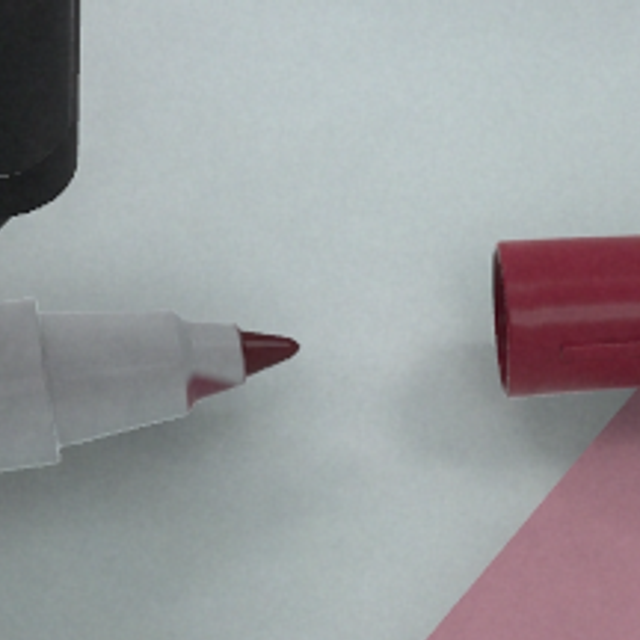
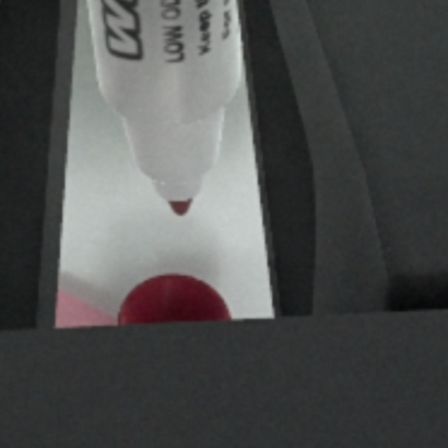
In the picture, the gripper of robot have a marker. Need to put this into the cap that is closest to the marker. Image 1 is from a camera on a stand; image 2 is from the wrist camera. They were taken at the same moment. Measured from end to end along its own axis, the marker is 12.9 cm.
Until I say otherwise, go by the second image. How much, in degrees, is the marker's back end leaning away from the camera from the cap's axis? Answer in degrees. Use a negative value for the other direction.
-1
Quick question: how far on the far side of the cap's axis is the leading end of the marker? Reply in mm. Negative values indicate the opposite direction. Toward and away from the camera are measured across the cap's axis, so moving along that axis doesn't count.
2.0
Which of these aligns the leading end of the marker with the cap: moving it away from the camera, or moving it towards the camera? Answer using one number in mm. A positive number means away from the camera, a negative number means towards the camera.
-2.0
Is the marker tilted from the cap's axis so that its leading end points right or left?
right
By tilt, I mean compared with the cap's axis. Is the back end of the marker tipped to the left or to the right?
left
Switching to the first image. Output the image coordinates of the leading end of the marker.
(302, 346)
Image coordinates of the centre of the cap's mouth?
(500, 320)
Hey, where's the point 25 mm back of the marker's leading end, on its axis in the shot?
(48, 379)
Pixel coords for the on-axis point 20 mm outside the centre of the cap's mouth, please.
(297, 332)
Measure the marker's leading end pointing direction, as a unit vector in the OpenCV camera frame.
[0.98, -0.14, 0.14]
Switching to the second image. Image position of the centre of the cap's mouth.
(174, 321)
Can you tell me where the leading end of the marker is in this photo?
(181, 214)
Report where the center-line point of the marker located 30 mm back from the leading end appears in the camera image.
(167, 44)
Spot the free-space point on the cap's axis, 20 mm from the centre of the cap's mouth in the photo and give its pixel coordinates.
(182, 225)
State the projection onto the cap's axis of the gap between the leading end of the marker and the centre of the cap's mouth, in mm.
19.7 mm
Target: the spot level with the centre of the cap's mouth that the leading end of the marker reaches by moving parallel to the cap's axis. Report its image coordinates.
(174, 308)
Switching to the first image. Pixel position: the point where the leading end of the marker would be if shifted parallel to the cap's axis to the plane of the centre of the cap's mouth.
(499, 333)
